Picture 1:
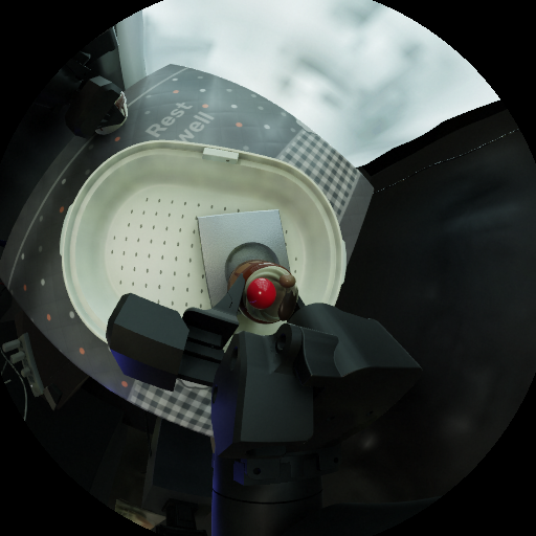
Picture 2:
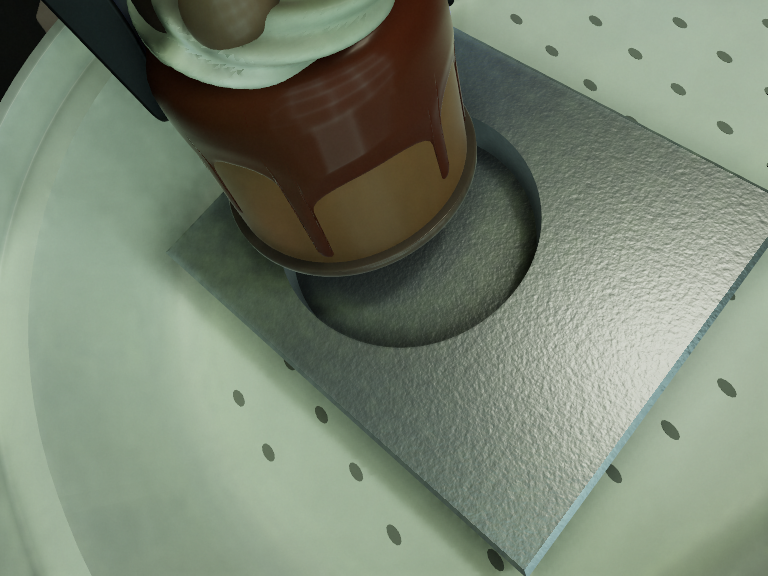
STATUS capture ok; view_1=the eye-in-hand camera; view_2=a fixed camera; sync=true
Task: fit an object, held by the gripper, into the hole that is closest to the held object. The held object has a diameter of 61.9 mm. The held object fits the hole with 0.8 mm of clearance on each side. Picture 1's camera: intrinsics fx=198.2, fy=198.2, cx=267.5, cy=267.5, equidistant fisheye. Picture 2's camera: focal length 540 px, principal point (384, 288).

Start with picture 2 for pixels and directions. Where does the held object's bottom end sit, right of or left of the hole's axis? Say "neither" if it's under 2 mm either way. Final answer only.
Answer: left

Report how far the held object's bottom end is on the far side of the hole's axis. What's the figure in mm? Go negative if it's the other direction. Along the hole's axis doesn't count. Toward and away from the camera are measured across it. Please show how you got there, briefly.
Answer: Picture 2: leading end at (349, 164), hole at (403, 217)
Picture 1: leading end at (256, 287), hole at (253, 270)
Let g be the gap along the axis, d the offset away from picture 2's camera, and s the offset to the right in picture 2
s ≈ -8.2 mm
In picture 2 it looks 16.1 mm out along the axis: 0.47 g + 0.88 d + 0.06 s = 16.1
In picture 1 it looks -1.3 mm out along the axis: 0.27 g - 0.52 d - 0.81 s = -1.3
Solving: g = 3.4 mm, d = 17.0 mm
Answer: 17.0

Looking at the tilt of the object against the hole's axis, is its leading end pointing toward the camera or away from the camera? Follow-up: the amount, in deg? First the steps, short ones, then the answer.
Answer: Leading end at (349, 164)
30 mm back along its center line: (310, 71)
If it were straight, that would be at (314, 81)
The difference has a component of 11.3 px away from the camera
At about 3.99 px/mm, that's 11.3 / 3.99 = 2.8 mm
Its tail end leans asin(2.8 / 30) = 5° that way, so its leading end points toward the camera
Answer: toward, 5 degrees

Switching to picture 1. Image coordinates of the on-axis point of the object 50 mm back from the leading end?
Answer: (270, 294)

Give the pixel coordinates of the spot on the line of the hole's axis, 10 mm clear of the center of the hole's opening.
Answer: (256, 270)

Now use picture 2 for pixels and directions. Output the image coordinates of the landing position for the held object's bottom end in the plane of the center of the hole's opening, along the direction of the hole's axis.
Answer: (352, 172)

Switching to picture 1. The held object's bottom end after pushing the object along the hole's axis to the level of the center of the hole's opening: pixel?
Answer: (255, 287)
